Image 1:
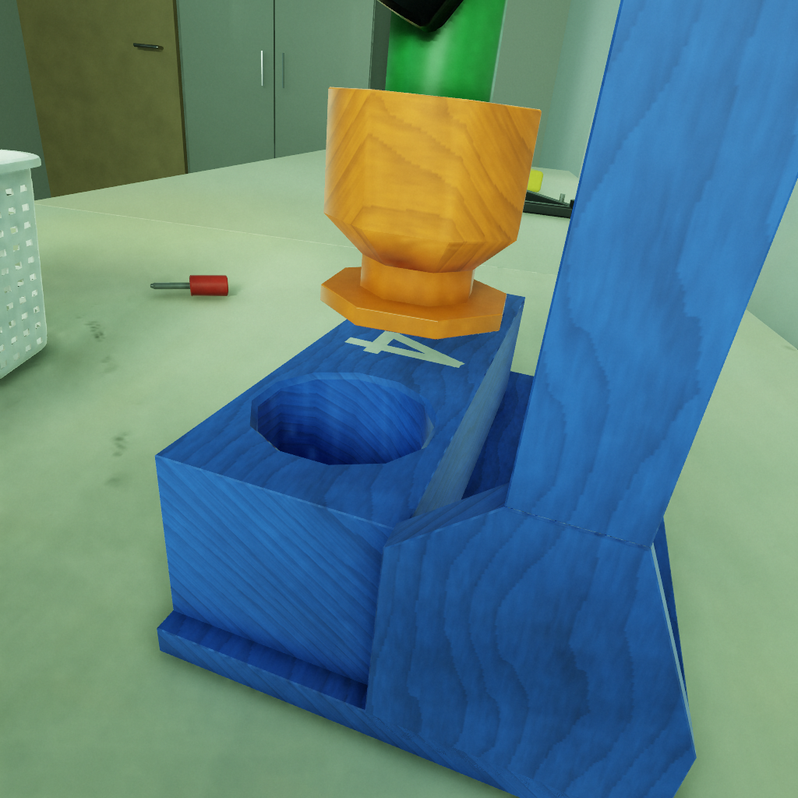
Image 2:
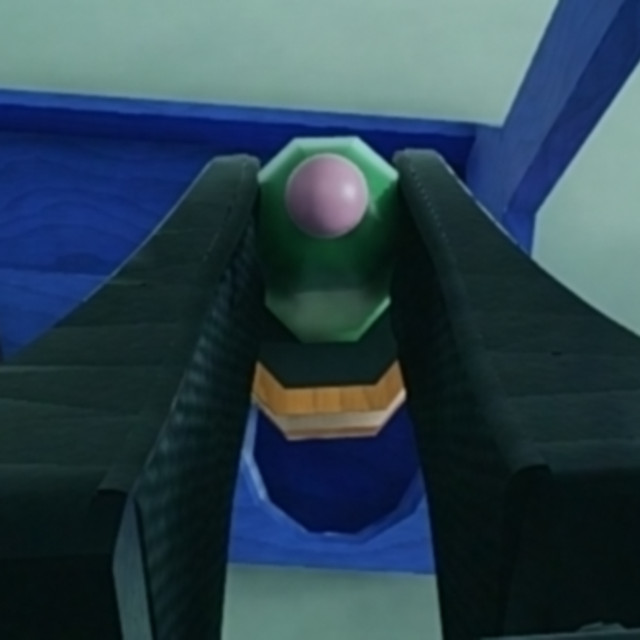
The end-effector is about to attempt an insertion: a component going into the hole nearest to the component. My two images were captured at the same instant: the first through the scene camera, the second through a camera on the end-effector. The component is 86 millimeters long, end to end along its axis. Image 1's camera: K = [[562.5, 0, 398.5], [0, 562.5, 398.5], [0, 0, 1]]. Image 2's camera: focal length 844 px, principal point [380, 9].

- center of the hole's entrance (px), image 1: [345, 411]
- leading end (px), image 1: [415, 305]
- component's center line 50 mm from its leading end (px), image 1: [444, 52]
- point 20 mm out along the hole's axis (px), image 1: [350, 338]
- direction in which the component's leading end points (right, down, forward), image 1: [-0.10, 0.89, 0.45]
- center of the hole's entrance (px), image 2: [340, 419]
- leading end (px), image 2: [329, 327]
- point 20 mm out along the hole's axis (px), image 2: [342, 409]
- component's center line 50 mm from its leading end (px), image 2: [328, 262]
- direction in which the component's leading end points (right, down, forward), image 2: [-0.05, 0.52, 0.85]
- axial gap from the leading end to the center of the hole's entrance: 30.0 mm
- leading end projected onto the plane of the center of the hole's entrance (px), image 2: [329, 352]
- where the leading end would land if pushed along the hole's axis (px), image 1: [401, 418]
